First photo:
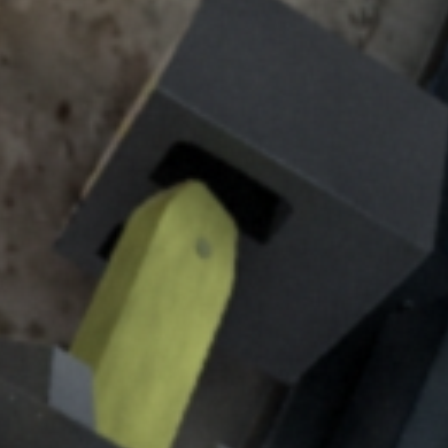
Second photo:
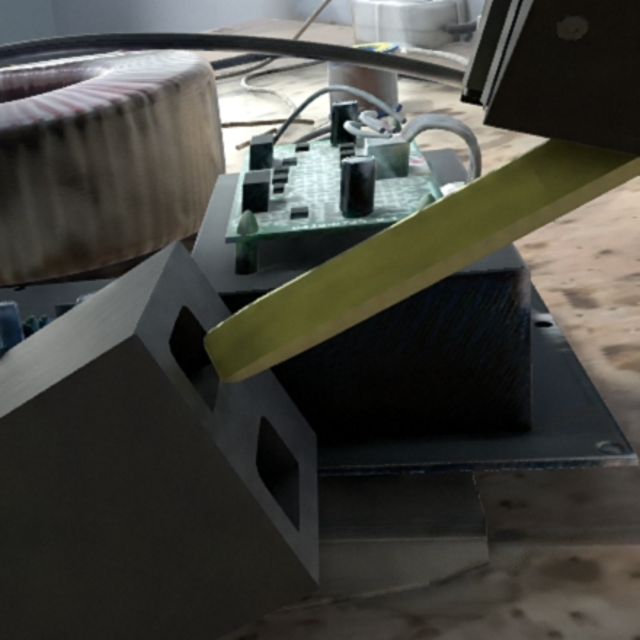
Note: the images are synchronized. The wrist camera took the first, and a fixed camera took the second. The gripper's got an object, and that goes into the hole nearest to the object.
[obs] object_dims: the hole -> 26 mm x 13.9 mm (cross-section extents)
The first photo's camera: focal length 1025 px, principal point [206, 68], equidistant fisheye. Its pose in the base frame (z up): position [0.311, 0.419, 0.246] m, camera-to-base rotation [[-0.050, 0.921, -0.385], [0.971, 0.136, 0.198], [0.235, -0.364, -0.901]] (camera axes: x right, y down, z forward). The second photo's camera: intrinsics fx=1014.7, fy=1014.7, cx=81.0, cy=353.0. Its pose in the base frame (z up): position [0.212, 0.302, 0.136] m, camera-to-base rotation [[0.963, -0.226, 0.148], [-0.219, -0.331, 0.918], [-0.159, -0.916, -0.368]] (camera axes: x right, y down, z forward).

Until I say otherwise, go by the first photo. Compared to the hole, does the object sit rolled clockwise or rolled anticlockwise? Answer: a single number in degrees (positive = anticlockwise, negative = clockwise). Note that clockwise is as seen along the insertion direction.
-25
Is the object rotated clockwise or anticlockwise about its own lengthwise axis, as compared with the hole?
clockwise
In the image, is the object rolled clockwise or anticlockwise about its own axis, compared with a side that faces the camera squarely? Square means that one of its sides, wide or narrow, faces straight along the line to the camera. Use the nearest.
clockwise
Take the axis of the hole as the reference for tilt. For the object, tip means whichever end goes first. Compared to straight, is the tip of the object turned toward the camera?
Yes
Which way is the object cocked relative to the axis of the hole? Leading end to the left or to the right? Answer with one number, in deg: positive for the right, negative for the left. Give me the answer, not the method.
0
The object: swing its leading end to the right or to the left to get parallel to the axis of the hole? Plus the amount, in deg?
0°
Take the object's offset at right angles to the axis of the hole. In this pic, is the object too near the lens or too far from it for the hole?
Too far
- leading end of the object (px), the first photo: [203, 204]
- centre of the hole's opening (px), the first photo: [222, 192]
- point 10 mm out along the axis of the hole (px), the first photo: [208, 226]
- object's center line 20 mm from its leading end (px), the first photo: [169, 281]
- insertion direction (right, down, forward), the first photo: [0.26, -0.53, 0.80]
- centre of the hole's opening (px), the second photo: [197, 353]
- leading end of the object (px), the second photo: [218, 360]
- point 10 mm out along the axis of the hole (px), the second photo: [244, 324]
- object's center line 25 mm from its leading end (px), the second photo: [348, 292]
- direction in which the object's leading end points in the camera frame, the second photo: [-0.81, 0.46, 0.35]
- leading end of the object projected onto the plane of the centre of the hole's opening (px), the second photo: [204, 369]
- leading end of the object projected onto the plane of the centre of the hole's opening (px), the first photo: [207, 195]
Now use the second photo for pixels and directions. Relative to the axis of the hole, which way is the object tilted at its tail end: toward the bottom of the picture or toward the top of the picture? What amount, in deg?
3° down
